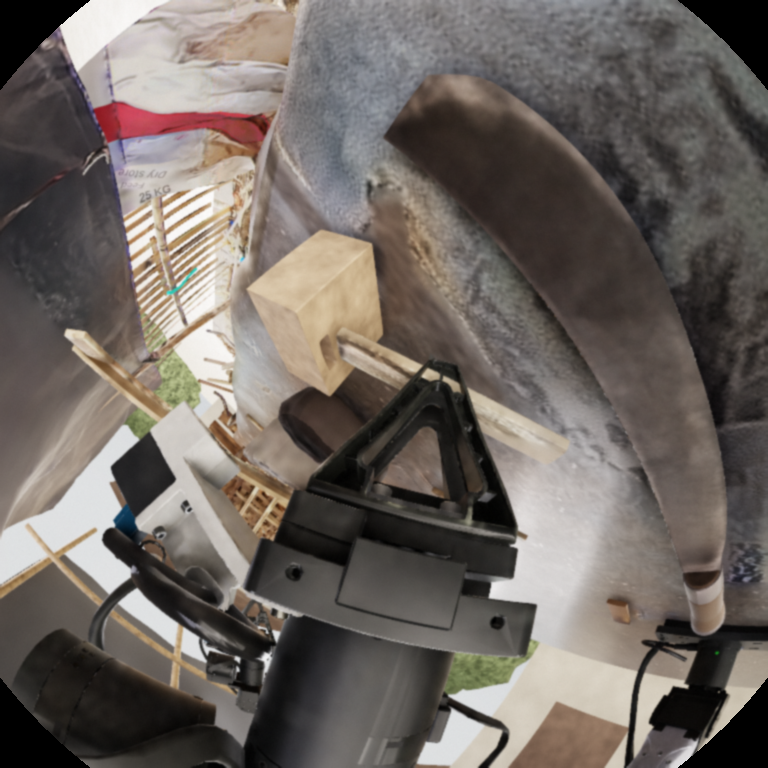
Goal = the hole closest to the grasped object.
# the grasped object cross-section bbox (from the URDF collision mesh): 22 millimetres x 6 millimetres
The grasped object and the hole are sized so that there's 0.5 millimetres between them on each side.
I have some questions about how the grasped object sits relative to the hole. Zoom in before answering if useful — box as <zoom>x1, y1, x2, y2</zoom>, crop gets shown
<zoom>280, 260, 440, 420</zoom>
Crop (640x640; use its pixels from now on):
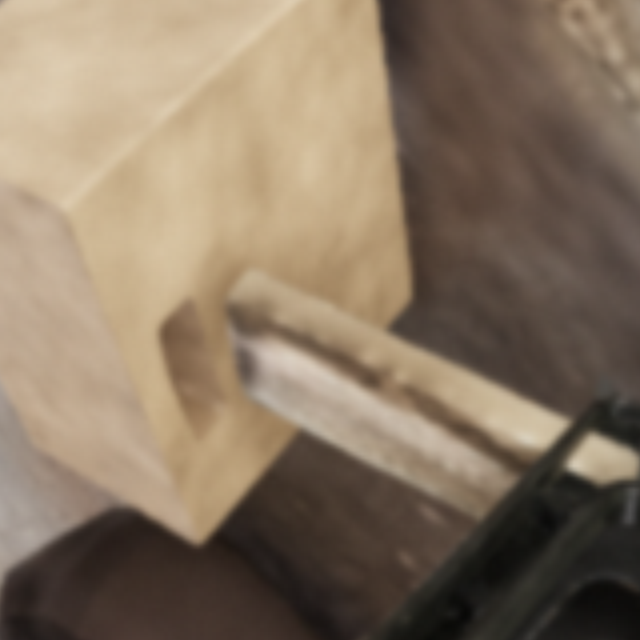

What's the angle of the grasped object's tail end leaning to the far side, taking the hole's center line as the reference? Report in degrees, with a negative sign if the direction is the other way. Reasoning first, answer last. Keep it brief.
If it were straight, the grasped object would be seen about 59° from end-on
It's seen about 66° from end-on
Its tail end leans 66 - 59 = 7° to the far side, so its leading end points to the near side
Final answer: 7

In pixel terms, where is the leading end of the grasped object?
(246, 337)

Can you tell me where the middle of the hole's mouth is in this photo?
(193, 373)

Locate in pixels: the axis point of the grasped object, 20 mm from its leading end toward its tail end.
(389, 408)

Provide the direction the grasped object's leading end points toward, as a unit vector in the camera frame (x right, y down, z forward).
[-0.86, -0.44, 0.25]

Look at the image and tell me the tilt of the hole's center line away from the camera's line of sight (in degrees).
58

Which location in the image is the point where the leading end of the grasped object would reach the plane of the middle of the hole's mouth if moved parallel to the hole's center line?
(219, 323)

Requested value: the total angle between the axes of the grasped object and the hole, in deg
6
